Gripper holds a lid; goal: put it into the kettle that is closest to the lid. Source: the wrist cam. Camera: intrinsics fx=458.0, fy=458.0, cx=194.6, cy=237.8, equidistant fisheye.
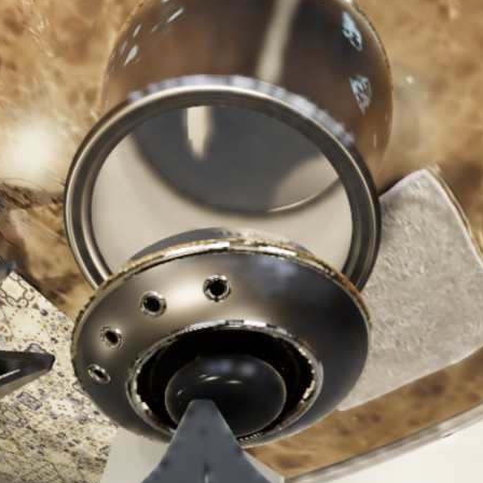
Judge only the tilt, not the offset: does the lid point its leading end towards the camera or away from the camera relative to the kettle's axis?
Away
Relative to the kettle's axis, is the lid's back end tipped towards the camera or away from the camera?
Towards
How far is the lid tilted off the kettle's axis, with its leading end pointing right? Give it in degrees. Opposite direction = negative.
-10
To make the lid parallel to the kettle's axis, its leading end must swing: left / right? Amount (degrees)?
Right, 10°
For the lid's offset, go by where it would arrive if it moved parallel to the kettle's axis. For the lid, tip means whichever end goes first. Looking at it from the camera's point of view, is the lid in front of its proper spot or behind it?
behind
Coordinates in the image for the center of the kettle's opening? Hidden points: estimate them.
(215, 244)
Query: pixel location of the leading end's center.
(220, 331)
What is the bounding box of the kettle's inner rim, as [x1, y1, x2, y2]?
[73, 96, 369, 350]
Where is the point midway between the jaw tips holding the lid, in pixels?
(201, 417)
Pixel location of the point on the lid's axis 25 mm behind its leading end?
(225, 402)
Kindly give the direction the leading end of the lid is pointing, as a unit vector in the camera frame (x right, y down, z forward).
[-0.01, -0.54, 0.84]
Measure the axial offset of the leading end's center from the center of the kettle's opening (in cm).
1.22 cm
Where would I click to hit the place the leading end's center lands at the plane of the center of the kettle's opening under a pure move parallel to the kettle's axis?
(225, 303)
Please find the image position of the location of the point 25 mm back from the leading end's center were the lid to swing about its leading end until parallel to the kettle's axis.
(207, 401)
